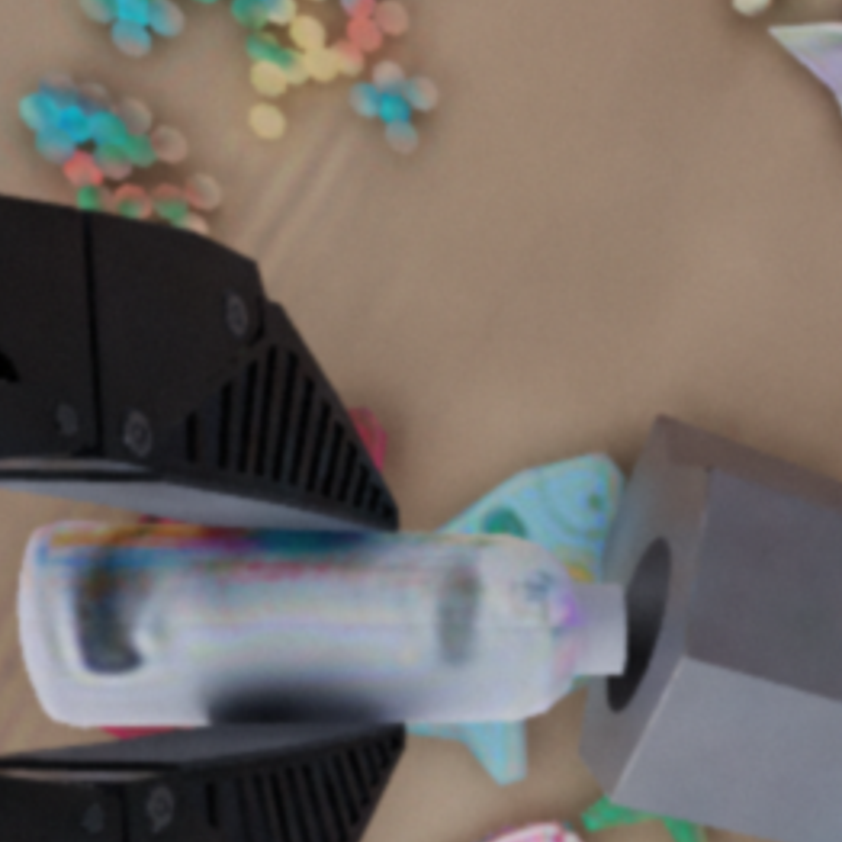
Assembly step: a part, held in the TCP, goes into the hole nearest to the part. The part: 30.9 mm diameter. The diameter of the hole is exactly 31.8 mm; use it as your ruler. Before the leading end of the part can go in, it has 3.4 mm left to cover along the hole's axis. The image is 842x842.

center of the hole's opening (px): (637, 624)
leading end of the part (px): (619, 629)
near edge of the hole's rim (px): (659, 631)
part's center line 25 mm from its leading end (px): (469, 628)
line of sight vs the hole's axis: 76°
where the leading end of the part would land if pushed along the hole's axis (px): (638, 634)
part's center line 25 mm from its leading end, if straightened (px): (474, 587)

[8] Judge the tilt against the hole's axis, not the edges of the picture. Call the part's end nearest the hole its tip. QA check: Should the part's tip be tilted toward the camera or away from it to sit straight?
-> The tip should be tilted 5° away from the camera.

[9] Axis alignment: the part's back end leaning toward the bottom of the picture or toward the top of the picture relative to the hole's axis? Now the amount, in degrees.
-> 16° down

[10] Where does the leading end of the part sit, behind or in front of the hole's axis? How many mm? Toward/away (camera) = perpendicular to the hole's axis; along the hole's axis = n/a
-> Can't tell exactly from this view: probably between 9.0 mm in front and 2.0 mm behind. A closer look or another angle would help.

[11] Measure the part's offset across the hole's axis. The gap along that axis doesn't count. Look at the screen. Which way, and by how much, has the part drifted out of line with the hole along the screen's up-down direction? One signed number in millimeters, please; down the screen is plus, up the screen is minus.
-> +1.6 mm

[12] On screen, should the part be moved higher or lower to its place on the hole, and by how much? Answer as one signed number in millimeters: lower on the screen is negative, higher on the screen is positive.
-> +1.6 mm
